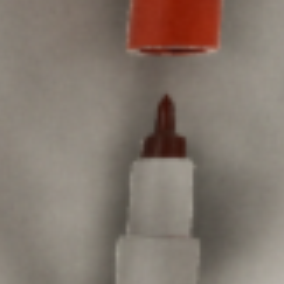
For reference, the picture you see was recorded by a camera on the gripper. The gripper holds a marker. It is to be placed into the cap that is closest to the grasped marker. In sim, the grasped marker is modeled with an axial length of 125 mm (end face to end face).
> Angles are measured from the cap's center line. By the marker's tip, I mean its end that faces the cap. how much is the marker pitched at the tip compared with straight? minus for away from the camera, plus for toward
-8°
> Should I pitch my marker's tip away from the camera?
No.
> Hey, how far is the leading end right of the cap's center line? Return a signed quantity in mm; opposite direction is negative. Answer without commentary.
-0.3
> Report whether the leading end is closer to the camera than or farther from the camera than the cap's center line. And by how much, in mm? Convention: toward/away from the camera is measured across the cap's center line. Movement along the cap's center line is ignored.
Hard to tell from this view: somewhere between 4.0 mm closer and 21.0 mm farther. A closer look or another angle would help.
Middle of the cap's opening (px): (171, 51)
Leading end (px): (166, 93)
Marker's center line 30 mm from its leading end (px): (157, 259)
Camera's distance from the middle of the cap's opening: 16.6 cm
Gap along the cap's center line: 7.0 mm
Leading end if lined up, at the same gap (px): (168, 93)
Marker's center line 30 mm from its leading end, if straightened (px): (153, 258)
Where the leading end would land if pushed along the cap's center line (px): (170, 51)
